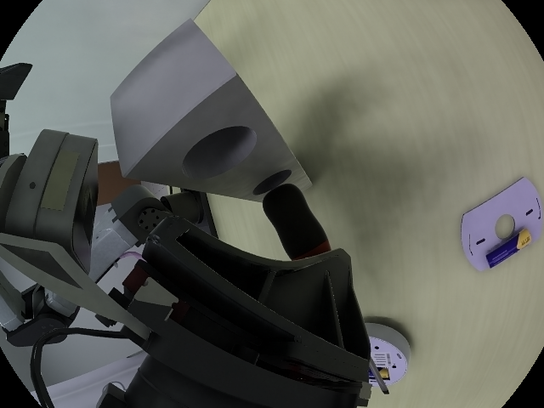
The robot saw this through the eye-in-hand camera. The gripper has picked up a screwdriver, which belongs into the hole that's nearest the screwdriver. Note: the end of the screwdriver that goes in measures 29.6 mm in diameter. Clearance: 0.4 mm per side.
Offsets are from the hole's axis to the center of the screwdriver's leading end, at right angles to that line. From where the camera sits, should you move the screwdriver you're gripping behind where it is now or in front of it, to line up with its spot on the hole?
In front
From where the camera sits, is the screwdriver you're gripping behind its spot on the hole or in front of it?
Behind
